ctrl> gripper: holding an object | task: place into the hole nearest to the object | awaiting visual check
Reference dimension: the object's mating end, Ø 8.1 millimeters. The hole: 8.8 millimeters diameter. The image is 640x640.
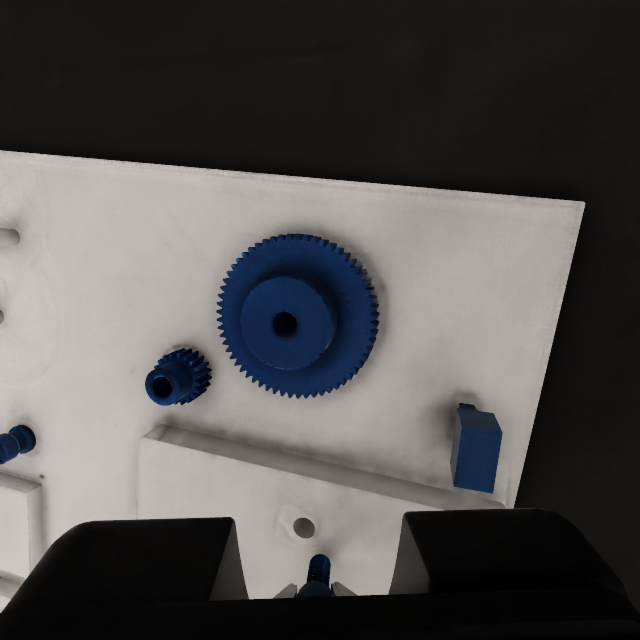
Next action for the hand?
Tilt the object's tail end 5.3° to the left and 12.4° away from the viewer, pivoting on its leading end. Move the object 10.5 mm to the left and 7.8 mm toward the viewer. Then slide it straight in.

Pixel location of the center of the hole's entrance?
[304, 528]

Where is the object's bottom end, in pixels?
[320, 563]

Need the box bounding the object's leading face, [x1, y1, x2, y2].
[309, 553, 330, 574]

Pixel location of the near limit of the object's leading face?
[323, 553]

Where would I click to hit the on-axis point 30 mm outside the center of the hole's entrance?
[279, 588]

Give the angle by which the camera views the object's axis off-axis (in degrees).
30.8

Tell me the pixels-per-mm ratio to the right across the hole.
2.5

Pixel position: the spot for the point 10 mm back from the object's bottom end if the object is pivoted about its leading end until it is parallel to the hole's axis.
[313, 584]

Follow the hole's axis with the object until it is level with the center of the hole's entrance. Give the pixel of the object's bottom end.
[322, 555]

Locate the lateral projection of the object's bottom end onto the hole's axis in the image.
[300, 536]
